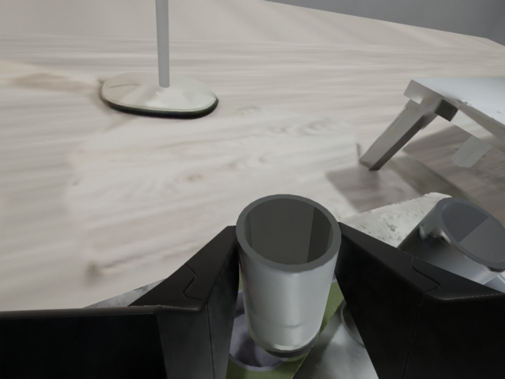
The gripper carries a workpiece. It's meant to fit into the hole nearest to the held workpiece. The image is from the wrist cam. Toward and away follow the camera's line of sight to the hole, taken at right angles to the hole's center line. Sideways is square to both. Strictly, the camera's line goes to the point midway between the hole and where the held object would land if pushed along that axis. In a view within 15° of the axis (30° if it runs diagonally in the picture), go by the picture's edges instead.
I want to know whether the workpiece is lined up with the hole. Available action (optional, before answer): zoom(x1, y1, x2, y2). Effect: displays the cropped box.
zoom(140, 149, 370, 379)
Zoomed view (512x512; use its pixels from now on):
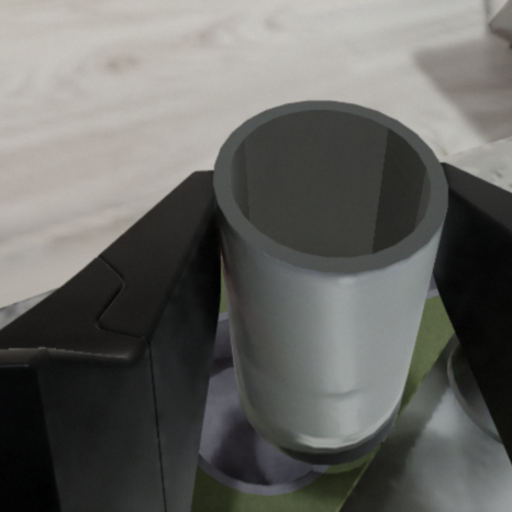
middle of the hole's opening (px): (257, 393)
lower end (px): (317, 379)
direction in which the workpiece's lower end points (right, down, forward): [0.04, 0.76, 0.65]
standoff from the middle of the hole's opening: 8.1 mm
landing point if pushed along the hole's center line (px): (308, 395)
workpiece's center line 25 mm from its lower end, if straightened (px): (349, 319)

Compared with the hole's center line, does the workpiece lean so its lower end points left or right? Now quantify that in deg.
12° right

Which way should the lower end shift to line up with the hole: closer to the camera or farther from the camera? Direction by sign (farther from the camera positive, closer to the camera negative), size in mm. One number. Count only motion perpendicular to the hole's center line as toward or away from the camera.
-5.4

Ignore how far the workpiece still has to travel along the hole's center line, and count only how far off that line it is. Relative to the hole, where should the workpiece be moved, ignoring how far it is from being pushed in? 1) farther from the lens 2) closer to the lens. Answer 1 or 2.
2
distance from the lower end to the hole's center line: 11.1 mm
